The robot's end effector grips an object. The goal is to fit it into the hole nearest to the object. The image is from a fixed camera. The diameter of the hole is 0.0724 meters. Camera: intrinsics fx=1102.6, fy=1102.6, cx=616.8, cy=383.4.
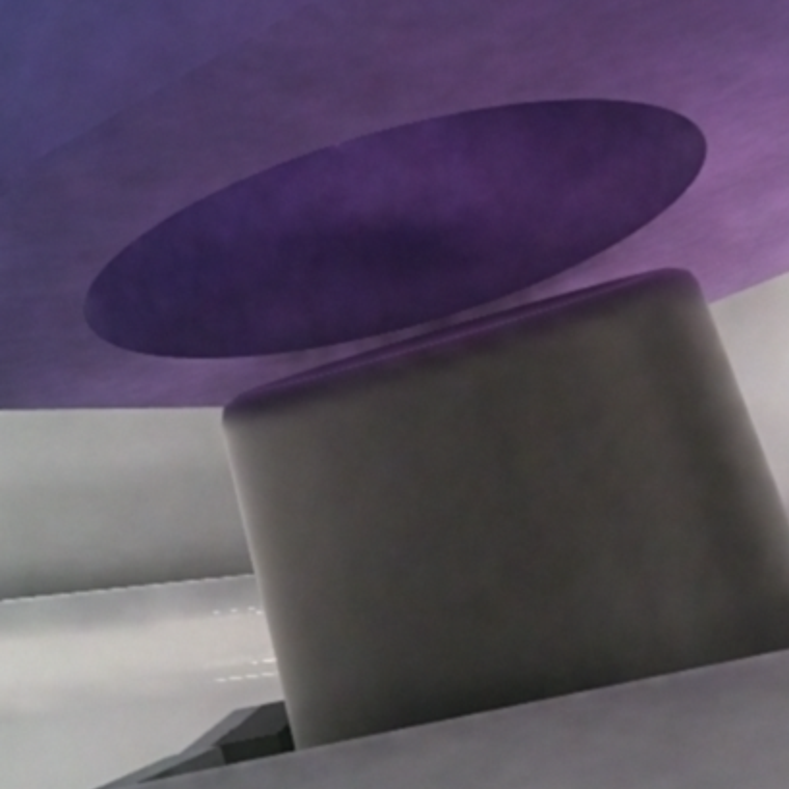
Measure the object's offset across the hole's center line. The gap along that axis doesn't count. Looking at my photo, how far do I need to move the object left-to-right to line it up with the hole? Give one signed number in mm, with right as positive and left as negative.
-2.2 mm
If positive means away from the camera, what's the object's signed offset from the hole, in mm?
+10.6 mm
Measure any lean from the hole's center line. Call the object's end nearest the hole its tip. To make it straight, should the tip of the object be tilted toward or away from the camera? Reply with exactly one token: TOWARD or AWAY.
AWAY
